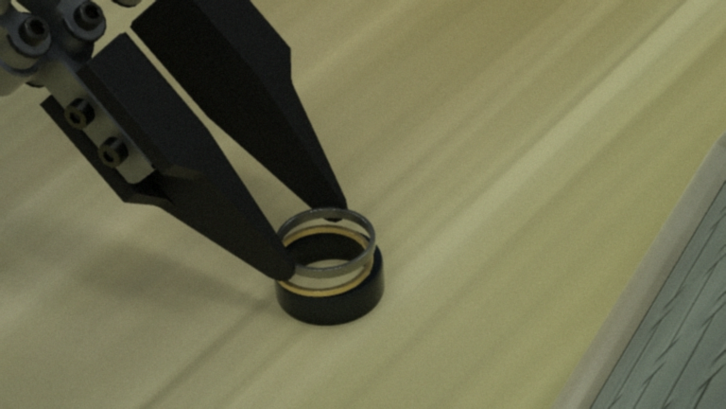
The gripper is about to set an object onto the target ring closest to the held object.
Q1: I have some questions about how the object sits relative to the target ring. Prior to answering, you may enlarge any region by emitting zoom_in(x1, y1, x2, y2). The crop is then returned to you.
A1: zoom_in(230, 170, 410, 350)
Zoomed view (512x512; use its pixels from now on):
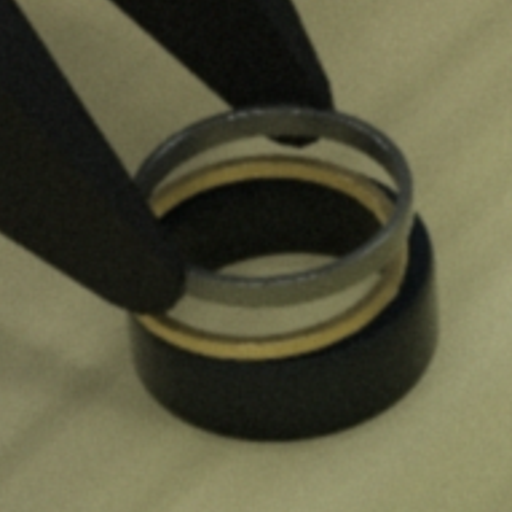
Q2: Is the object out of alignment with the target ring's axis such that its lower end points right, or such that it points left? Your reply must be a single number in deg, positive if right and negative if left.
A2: 0
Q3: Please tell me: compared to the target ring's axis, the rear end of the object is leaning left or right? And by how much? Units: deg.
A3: 0°
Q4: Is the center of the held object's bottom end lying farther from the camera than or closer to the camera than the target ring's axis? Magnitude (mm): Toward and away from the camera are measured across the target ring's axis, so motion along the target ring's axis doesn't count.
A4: 0 mm
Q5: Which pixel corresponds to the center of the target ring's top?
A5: x=261, y=245
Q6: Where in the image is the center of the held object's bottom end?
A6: x=272, y=217
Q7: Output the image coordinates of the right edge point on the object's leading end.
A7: x=415, y=202
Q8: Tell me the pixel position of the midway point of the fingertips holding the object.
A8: x=262, y=217
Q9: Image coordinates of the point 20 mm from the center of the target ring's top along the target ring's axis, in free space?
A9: x=239, y=30
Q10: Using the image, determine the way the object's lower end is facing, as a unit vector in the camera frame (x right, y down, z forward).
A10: [0.07, 0.79, 0.61]
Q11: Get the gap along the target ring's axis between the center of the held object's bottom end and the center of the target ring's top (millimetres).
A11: 3 mm
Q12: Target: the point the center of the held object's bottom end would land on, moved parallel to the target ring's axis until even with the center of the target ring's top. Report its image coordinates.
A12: x=275, y=246
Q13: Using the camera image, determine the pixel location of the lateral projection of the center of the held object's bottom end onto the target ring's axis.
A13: x=258, y=216
